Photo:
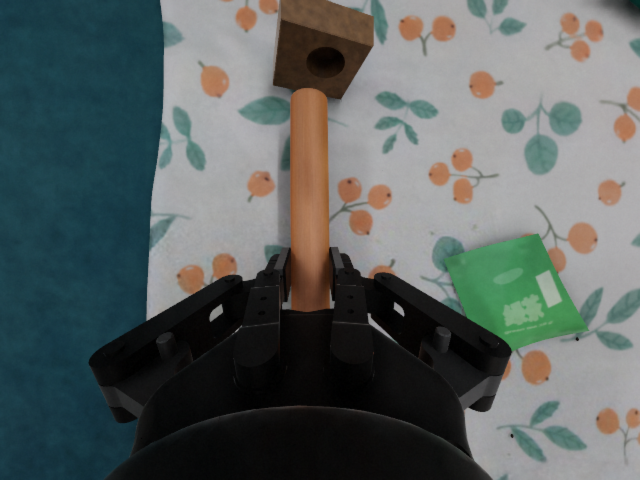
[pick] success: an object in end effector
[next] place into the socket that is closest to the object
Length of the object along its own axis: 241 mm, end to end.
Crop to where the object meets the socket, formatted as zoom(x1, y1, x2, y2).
zoom(210, 10, 440, 240)
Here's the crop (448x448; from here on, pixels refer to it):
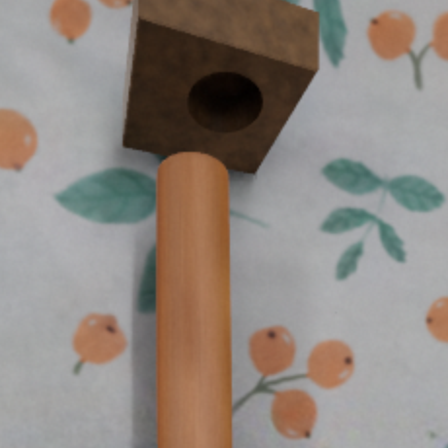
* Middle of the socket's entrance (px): (225, 104)
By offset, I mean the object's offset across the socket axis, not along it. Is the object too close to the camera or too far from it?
Too far
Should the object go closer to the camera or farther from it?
Closer
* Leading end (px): (192, 174)
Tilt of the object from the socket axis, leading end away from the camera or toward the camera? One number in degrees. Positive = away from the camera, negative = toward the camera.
0
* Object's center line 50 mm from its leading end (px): (193, 310)
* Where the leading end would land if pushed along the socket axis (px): (193, 109)
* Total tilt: 1 degree
